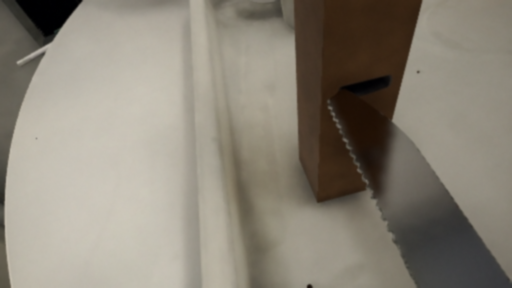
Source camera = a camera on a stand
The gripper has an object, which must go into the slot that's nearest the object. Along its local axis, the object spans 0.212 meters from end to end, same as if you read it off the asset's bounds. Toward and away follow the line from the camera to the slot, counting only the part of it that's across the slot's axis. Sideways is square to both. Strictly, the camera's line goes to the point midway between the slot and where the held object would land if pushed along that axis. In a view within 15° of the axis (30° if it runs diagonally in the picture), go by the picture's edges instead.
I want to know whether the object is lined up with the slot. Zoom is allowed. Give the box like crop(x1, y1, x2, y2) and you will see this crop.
crop(210, 0, 430, 220)
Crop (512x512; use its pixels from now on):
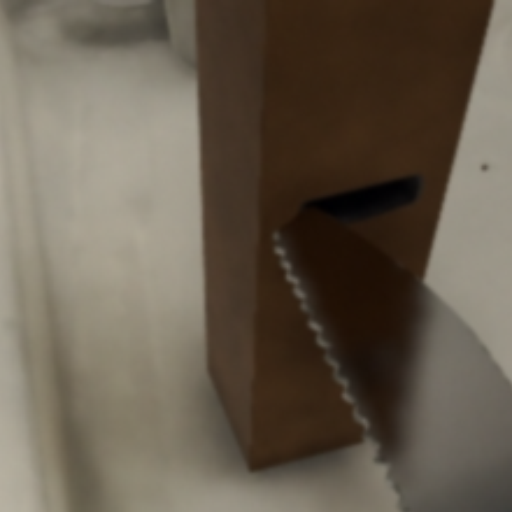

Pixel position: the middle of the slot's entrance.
(360, 204)

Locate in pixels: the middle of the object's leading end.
(305, 211)

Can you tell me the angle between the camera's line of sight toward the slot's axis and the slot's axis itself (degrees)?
48

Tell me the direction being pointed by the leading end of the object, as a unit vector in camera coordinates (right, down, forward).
[-0.17, -0.70, 0.69]

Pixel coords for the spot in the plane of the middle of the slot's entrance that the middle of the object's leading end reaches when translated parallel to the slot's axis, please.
(293, 193)

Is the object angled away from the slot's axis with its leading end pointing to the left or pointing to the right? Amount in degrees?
2 degrees right

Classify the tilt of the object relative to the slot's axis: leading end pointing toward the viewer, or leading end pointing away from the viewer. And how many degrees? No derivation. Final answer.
3 degrees away

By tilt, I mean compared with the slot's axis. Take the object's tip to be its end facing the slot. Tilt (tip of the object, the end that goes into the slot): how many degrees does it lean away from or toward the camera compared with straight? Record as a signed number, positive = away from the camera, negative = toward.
3°

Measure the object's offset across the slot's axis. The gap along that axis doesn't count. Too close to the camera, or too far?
Too close.

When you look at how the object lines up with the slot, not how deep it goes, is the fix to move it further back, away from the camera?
Yes

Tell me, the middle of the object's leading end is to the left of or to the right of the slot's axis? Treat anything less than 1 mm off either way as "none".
left

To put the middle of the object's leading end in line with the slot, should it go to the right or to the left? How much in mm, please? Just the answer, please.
6.7 mm right
